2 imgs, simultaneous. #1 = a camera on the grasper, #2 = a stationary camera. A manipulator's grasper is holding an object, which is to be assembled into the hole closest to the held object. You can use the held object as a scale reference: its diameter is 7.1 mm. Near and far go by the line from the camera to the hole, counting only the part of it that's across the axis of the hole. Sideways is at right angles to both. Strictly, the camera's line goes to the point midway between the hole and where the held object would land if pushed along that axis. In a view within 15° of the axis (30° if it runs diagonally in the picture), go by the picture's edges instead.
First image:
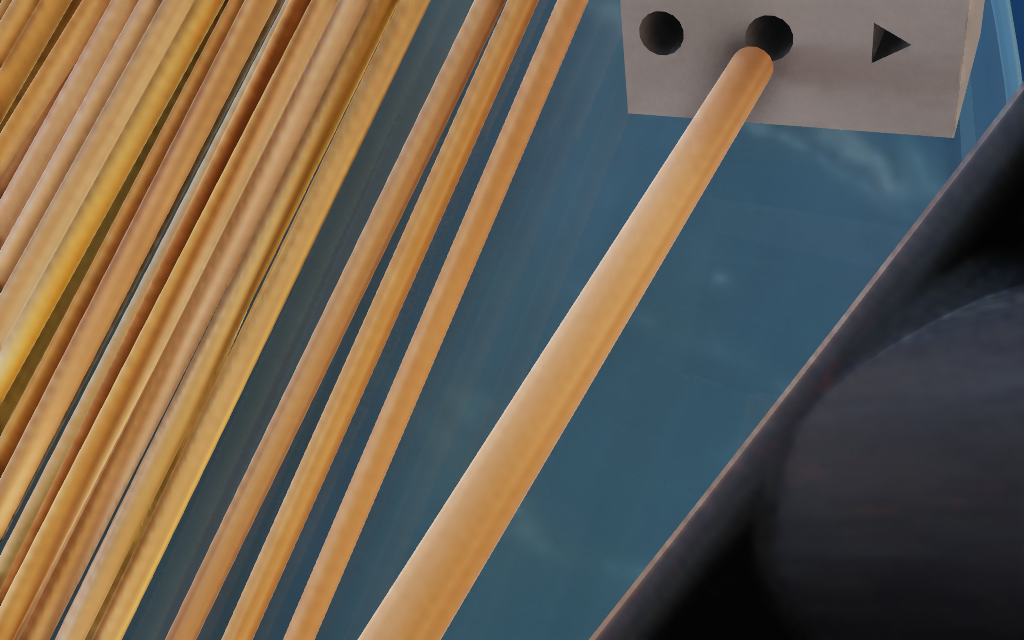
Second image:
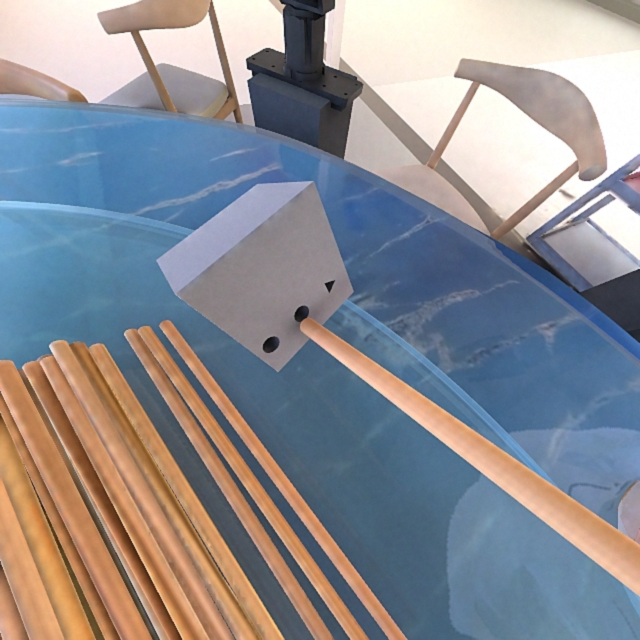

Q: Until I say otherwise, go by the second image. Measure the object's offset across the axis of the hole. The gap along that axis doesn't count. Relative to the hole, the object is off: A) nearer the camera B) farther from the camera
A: B
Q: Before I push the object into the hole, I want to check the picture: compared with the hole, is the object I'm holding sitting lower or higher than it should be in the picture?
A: lower
